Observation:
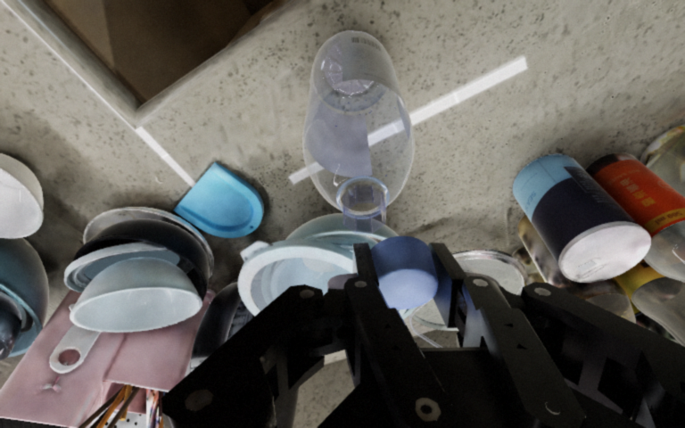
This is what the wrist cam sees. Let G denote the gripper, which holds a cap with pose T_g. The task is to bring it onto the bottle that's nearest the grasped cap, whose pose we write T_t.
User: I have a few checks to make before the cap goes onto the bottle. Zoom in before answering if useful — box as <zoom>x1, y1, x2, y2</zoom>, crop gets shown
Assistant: <zoom>330, 160, 470, 300</zoom>
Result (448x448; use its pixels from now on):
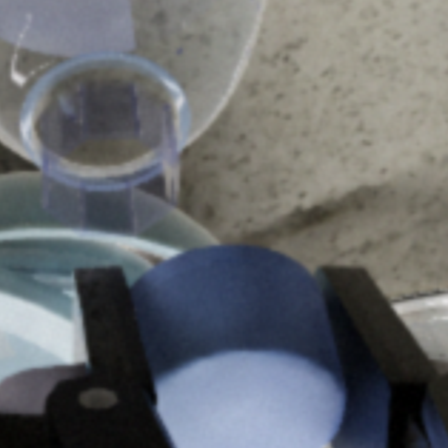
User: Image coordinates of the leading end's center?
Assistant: [220, 316]
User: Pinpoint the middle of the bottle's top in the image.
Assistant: [110, 186]
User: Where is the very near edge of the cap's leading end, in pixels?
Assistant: [213, 244]
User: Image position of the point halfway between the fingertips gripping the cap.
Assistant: [214, 327]
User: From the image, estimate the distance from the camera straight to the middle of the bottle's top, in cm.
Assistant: 19.4 cm
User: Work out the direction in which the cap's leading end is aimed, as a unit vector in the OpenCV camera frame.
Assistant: [-0.01, -0.65, 0.76]
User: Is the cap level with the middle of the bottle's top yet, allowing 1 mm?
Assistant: No
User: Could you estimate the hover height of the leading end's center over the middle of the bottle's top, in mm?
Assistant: 31.5 mm
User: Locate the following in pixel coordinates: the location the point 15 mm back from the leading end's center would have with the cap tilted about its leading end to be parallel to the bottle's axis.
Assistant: [234, 397]
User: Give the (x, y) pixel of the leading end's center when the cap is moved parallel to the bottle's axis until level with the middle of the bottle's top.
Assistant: [195, 179]
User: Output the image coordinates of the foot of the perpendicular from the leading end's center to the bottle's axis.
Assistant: [122, 324]
